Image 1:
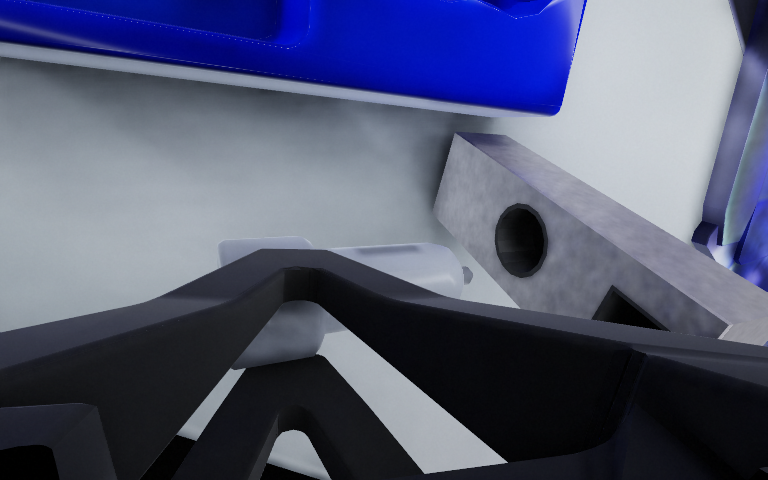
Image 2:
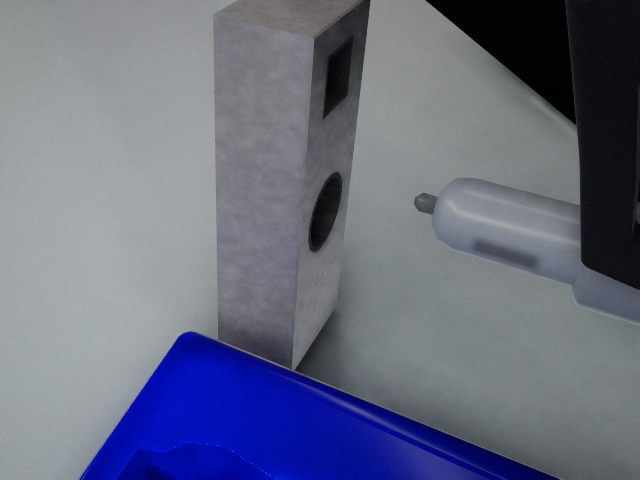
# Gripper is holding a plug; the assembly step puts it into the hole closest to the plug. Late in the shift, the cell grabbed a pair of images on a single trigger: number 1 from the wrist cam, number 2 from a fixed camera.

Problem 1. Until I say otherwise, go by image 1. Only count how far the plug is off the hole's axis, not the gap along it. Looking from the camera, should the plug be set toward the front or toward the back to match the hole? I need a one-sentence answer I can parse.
It should be set toward the back.

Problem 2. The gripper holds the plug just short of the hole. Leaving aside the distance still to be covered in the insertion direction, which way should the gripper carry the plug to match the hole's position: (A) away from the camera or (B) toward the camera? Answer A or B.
A

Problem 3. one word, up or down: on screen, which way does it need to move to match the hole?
up

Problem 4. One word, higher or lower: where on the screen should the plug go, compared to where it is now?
higher
